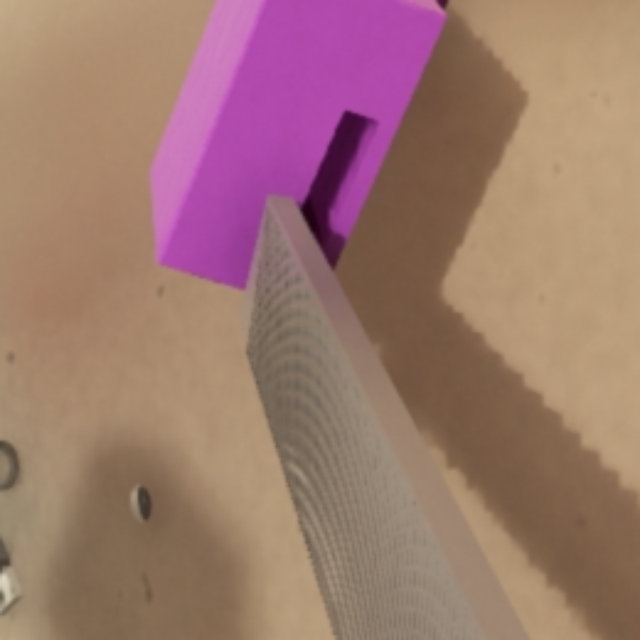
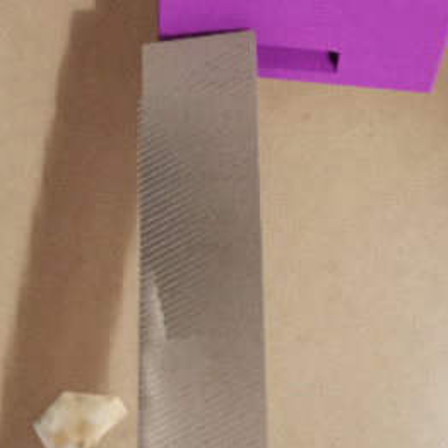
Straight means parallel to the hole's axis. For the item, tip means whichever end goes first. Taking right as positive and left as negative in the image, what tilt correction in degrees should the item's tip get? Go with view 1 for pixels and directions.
4.2°
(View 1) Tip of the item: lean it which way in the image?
Right
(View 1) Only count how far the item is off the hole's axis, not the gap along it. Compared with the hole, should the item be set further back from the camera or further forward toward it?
Further forward
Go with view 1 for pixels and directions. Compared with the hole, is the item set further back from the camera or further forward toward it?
Further back
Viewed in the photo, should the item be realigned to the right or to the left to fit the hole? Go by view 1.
Right
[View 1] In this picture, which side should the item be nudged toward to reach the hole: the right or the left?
It should be nudged toward the right.
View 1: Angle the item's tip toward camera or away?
toward
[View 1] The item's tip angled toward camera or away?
away
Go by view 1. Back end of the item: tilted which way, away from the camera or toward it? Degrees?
Toward the camera, 3.6°
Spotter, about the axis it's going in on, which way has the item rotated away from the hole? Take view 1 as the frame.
Counterclockwise
